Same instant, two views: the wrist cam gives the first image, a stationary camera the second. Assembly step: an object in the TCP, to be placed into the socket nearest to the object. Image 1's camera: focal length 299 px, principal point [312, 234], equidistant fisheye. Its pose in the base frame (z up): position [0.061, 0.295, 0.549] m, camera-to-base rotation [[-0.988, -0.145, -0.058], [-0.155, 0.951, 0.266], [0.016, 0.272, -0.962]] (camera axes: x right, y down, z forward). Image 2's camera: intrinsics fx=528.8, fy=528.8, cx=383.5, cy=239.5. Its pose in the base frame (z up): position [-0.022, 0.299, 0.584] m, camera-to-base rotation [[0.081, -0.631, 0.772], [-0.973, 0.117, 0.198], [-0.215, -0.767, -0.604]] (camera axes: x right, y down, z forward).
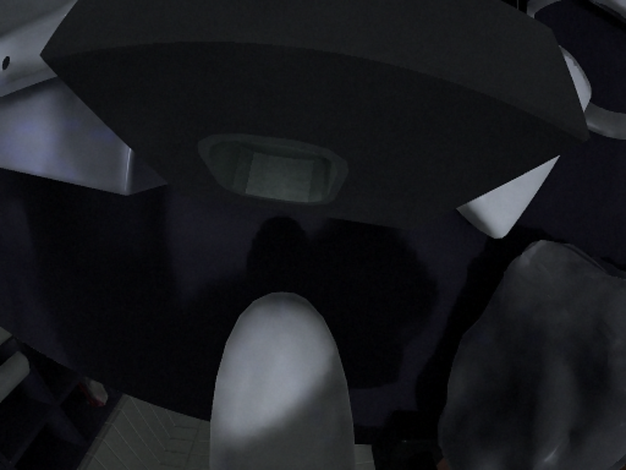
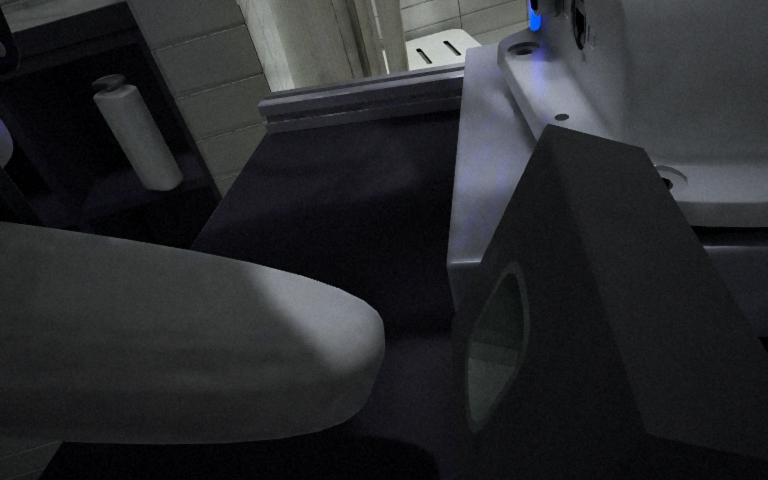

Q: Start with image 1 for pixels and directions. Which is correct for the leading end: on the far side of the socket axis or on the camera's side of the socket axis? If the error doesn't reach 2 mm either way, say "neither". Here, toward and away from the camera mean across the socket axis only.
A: far side
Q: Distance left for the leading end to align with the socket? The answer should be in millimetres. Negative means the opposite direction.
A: 7
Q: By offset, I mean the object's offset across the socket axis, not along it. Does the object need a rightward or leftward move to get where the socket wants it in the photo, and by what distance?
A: Leftward, 7 mm
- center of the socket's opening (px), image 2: [492, 347]
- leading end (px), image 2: [377, 364]
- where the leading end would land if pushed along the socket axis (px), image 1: [297, 191]
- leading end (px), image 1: [282, 292]
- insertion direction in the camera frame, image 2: [0.97, 0.23, 0.08]
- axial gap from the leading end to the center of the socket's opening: 28 mm
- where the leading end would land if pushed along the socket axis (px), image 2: [482, 386]
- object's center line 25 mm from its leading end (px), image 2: [279, 354]
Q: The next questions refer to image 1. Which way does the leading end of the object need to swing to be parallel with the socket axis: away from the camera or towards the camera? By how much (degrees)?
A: 0 degrees
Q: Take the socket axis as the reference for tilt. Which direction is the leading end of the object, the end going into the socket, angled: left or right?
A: left
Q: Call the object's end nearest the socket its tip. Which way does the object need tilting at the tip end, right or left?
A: Right
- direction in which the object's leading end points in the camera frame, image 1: [0.01, -0.99, 0.16]
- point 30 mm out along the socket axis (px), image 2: [380, 322]
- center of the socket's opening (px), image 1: [273, 177]
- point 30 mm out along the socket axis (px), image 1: [254, 296]
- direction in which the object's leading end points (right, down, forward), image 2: [0.98, 0.14, 0.17]
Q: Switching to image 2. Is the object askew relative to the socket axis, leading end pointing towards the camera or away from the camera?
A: away
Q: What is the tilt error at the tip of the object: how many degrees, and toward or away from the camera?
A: 4° away from the camera
